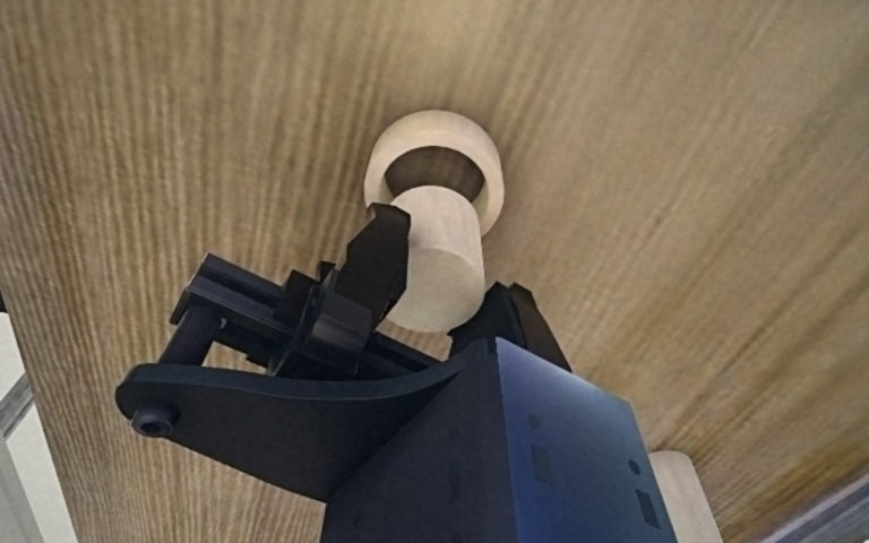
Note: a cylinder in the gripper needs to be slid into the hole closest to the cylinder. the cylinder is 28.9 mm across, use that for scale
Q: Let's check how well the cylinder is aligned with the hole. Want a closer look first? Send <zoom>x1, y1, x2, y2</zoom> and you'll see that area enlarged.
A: <zoom>300, 100, 540, 340</zoom>
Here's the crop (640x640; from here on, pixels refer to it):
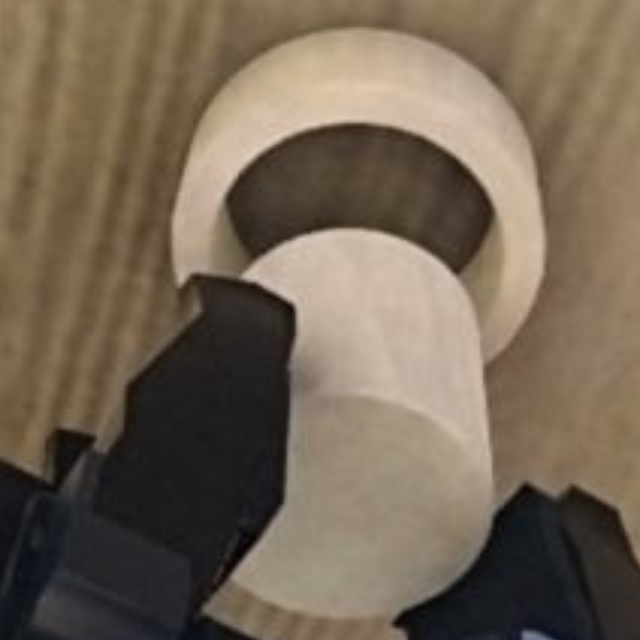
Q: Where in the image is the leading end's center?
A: (349, 342)
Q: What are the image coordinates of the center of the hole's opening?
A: (357, 260)
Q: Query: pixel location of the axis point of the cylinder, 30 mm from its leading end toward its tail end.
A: (343, 513)
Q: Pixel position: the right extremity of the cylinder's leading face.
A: (477, 348)
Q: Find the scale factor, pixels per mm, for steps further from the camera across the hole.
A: 7.9
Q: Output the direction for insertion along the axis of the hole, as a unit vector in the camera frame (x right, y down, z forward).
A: [0.03, -0.62, 0.78]
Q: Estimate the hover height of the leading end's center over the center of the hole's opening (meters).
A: 0.0025 m
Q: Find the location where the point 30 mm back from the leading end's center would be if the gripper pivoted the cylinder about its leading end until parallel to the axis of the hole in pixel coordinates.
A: (339, 516)
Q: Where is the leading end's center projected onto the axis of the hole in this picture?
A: (356, 271)
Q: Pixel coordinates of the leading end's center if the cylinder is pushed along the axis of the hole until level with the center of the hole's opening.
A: (350, 329)
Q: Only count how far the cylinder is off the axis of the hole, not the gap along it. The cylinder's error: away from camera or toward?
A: Away from the camera.
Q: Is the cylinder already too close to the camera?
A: No
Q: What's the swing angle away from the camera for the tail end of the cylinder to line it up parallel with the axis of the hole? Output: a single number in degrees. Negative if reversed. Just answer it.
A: 1
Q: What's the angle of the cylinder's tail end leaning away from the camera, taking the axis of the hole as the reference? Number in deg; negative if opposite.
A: -1
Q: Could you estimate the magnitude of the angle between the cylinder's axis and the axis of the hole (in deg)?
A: 1°
